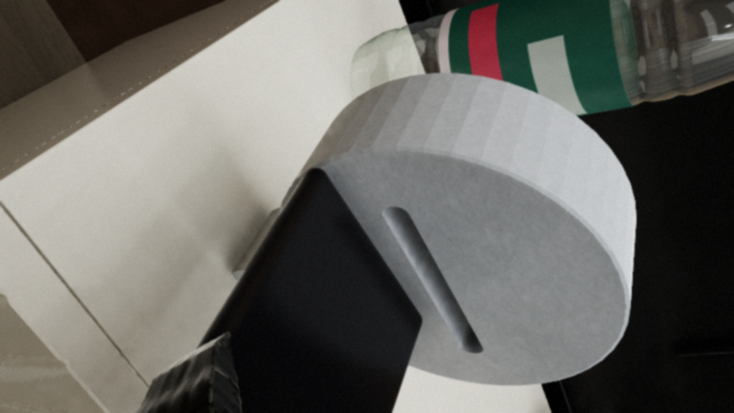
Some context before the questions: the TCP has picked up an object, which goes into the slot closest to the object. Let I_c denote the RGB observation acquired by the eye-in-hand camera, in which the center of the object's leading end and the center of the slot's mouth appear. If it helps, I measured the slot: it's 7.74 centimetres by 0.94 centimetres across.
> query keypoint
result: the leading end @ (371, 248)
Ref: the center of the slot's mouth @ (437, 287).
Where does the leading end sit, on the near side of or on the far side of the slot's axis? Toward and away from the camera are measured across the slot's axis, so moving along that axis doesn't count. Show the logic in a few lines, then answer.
Leading end at (371, 248), slot at (437, 287)
Gap along the axis ≈ 2.2 mm
Pushed straight in, it lands at (373, 243)
Its miss has a component of 16.4 px to the near side
Scale that way ≈ 1.74 px/mm
Offset = 16.4 / 1.74 = 9.4 mm
Answer: near side

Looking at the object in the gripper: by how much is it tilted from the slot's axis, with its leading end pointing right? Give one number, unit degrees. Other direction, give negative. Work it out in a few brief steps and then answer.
Leading end at (371, 248)
50 mm back along its center line: (313, 377)
If it were straight, that would be at (311, 377)
The difference has a component of 1.7 px right
At about 3.54 px/mm, that's 1.7 / 3.54 = 0.5 mm
Its back end leans asin(0.5 / 50) = 1° that way, so its leading end points left
Answer: -1

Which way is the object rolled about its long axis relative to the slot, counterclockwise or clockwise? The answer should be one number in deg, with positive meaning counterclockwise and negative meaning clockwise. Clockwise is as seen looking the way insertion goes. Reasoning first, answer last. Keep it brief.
Across its leading end, its midline runs from (364, 249) to (379, 247)
Matched to the slot, that would run from (363, 249) to (379, 247)
So it's rolled about 2° counterclockwise
Answer: 2
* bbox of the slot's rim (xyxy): [378, 205, 486, 353]
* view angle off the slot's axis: 54°
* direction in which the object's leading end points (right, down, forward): [0.33, -0.68, 0.65]
